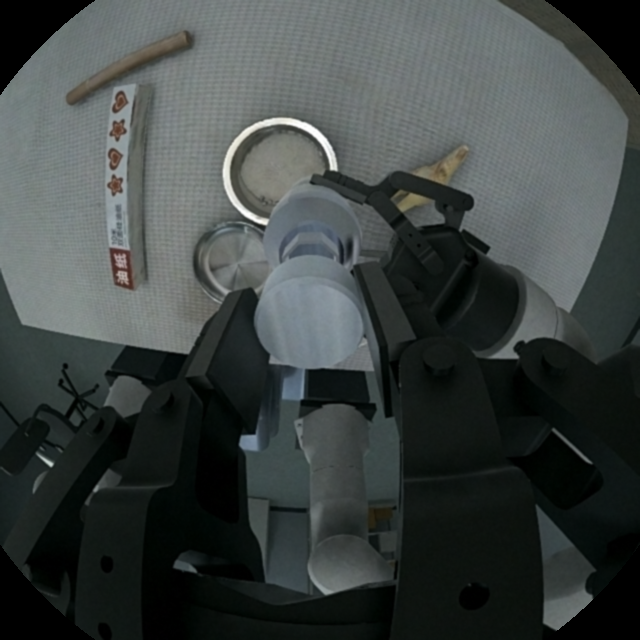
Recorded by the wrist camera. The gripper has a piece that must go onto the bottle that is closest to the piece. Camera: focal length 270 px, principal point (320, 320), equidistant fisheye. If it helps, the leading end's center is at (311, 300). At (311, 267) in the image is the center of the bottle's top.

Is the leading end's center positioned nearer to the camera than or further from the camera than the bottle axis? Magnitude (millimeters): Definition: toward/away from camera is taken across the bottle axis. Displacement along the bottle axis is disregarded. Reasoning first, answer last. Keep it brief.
Leading end at (311, 300), bottle at (311, 267)
Gap along the axis ≈ 31.3 mm
Pushed straight on, it lands at (311, 262)
Its miss has a component of 4.9 px nearer to the camera
Scale that way ≈ 2.14 px/mm
Offset = 4.9 / 2.14 = 2.3 mm
Final answer: 2.3 mm nearer
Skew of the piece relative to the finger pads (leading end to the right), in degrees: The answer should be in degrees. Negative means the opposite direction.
0
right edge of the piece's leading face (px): (359, 302)
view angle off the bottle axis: 24°
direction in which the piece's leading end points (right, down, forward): [0.00, -0.56, 0.83]
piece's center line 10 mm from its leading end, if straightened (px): (310, 317)
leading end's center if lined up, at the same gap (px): (310, 306)
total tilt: 1°
